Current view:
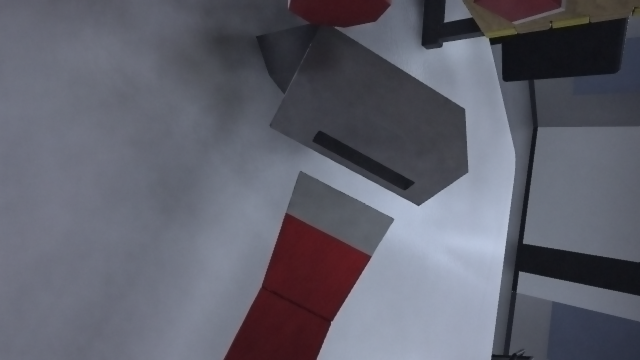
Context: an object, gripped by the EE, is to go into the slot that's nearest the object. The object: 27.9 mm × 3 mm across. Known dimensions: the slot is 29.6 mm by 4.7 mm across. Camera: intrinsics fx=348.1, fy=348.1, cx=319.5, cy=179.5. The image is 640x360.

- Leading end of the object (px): (346,196)
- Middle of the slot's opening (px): (364,162)
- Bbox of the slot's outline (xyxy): [311, 129, 415, 191]
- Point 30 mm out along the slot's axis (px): (342,263)
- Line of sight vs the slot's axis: 46 deg
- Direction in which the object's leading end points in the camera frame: [0.42, -0.81, 0.41]
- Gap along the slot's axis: 7.4 mm
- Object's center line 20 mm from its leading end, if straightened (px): (330,263)
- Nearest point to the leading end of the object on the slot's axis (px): (359,183)

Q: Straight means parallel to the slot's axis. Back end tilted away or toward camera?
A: away

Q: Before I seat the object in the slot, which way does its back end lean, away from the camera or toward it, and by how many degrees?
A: Away from the camera, by 13 degrees.

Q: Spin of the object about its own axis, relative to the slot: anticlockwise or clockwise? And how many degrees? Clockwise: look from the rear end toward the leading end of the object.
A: Anticlockwise, 10 deg

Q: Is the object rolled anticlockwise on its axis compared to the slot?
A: Yes

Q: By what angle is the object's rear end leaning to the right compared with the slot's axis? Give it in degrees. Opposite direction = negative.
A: -11

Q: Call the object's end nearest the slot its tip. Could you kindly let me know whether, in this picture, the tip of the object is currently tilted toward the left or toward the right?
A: The tip is tilted toward the right.

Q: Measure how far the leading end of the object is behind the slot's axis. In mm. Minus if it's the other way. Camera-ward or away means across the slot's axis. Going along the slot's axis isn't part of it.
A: 6.5

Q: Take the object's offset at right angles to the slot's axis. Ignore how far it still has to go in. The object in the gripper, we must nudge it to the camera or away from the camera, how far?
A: To the camera, 6.5 mm.

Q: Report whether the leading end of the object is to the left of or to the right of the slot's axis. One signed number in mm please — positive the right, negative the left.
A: -2.7
